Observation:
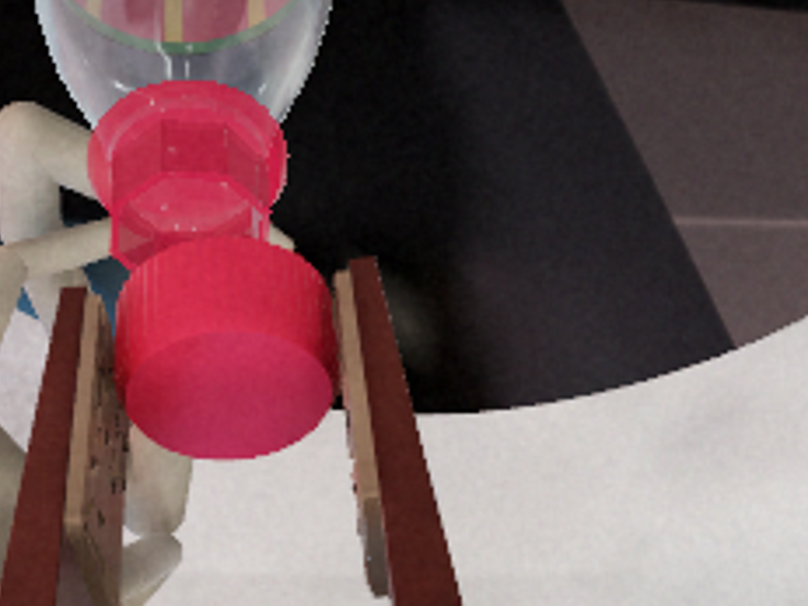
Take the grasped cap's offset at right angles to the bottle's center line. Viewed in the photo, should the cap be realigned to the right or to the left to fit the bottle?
Left
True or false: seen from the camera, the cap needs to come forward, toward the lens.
True
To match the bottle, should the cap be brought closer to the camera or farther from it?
Closer
